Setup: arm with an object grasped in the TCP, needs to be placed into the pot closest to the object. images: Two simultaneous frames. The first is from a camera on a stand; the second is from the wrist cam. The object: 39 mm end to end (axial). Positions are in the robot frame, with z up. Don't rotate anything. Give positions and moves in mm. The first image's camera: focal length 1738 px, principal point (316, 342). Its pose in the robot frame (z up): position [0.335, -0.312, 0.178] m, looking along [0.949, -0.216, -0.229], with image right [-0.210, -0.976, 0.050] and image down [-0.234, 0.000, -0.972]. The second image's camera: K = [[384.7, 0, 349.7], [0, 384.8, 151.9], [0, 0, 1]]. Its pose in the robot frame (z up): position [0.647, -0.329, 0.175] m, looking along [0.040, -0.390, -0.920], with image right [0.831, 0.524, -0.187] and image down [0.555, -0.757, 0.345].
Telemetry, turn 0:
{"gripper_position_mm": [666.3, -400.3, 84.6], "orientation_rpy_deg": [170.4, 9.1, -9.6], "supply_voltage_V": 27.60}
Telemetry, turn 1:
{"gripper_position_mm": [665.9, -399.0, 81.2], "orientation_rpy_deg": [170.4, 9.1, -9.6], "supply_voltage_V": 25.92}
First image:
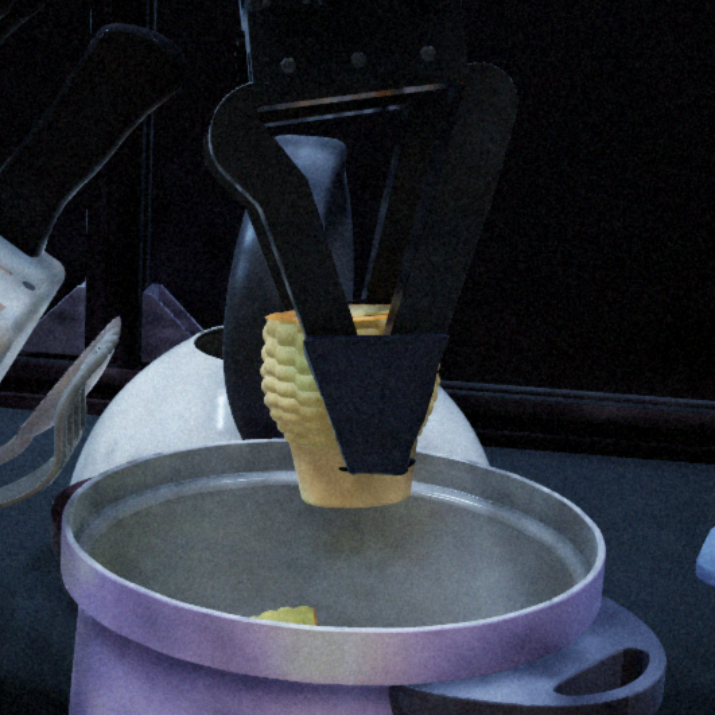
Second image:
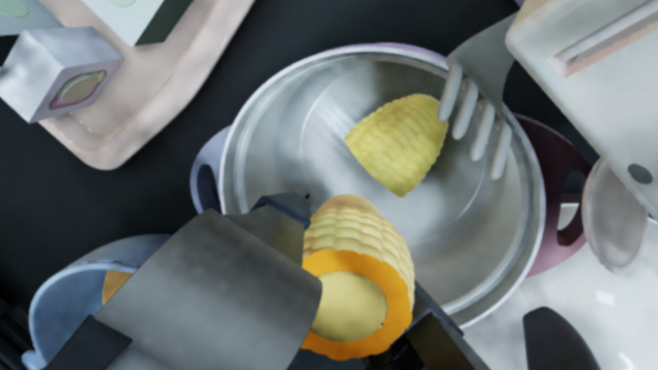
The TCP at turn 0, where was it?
[666.3, -400.3, 84.6]
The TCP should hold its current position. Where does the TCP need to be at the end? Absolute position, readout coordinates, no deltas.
[665.9, -399.0, 81.2]
